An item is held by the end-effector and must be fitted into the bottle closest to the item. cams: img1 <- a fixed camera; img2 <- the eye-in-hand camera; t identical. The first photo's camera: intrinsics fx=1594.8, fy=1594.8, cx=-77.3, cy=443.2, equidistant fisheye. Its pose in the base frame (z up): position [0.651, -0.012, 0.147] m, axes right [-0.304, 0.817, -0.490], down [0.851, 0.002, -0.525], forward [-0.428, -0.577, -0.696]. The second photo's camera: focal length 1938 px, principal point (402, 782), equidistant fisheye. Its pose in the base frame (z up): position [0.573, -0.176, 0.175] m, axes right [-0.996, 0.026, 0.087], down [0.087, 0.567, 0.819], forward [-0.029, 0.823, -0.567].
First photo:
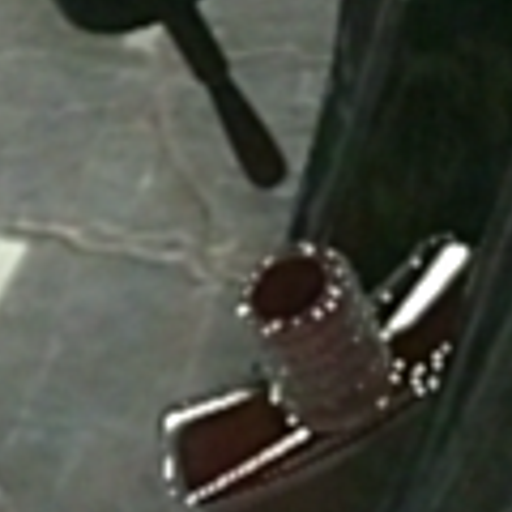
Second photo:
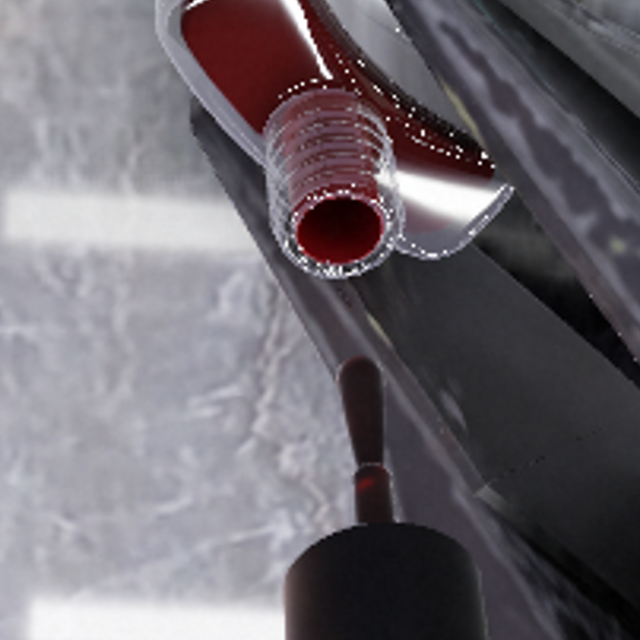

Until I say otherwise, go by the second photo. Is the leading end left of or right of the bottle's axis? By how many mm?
0 mm
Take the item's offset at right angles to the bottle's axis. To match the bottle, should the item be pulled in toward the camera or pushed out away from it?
Pulled in
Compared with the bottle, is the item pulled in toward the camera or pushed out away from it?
Pushed out
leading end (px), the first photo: (270, 177)
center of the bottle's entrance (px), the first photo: (288, 287)
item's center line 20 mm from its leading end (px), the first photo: (174, 10)
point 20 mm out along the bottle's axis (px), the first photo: (207, 141)
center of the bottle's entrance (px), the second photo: (339, 231)
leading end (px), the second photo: (359, 367)
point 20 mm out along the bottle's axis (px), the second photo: (355, 385)
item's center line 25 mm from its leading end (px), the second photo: (379, 588)
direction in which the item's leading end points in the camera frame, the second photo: [-0.08, -0.81, 0.58]
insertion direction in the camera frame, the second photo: [-0.09, -0.82, 0.57]
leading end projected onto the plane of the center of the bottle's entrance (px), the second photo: (347, 260)
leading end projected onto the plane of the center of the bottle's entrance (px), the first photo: (324, 280)
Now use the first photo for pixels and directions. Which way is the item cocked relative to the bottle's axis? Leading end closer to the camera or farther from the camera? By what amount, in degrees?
0 degrees
